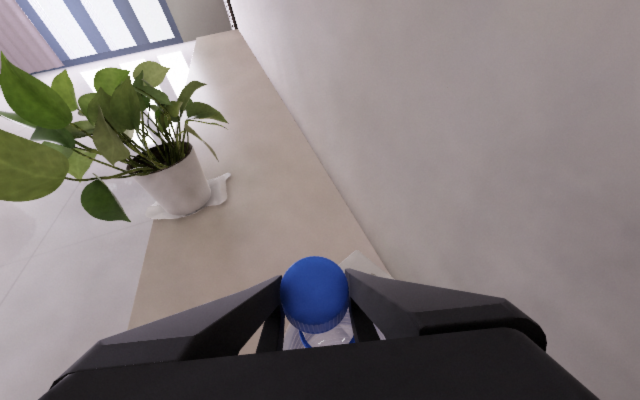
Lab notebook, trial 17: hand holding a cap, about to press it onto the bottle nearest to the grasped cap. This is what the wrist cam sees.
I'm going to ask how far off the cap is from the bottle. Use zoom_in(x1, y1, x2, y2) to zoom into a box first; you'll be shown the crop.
zoom_in(280, 240, 400, 360)
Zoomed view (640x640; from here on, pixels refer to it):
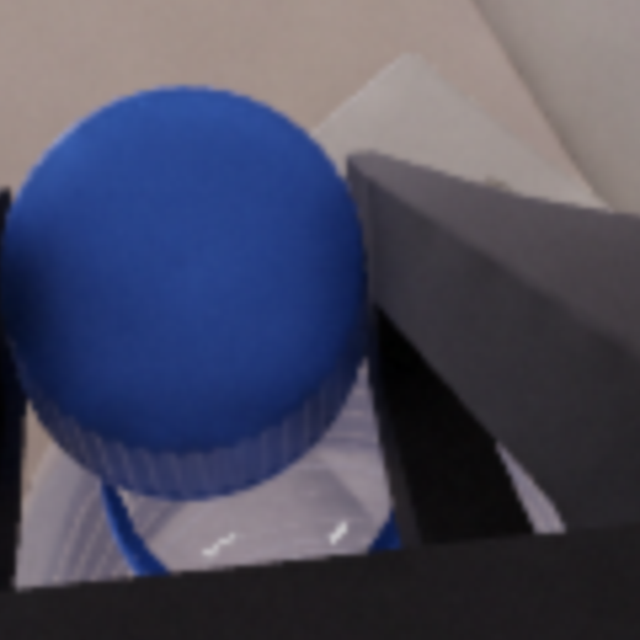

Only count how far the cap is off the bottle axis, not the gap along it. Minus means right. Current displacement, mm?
3 mm

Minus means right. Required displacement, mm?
-3 mm

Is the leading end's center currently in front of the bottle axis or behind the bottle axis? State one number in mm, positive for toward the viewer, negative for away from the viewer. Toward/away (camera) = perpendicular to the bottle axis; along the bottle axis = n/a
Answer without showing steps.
-5

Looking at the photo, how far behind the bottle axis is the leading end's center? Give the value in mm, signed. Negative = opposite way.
5

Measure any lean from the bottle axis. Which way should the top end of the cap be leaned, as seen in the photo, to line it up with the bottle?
Left

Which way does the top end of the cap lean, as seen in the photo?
Right

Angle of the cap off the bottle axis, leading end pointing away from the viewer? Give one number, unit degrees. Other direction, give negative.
8

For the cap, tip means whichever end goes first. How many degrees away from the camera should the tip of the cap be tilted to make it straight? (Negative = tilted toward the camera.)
-8°

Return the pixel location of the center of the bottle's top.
(245, 391)

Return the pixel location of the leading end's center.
(189, 306)

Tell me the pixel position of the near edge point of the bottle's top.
(293, 550)

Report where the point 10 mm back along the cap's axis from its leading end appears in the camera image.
(182, 262)

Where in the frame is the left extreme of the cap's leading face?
(16, 361)

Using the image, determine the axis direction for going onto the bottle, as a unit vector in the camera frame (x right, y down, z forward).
[0.13, 0.72, 0.68]

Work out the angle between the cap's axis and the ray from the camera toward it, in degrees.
19°

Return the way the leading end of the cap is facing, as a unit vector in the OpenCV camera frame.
[0.04, 0.64, 0.77]

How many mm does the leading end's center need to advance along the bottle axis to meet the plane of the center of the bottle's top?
7 mm

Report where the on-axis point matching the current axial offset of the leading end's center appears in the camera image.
(236, 355)

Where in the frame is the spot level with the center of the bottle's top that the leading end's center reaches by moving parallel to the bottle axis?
(200, 343)
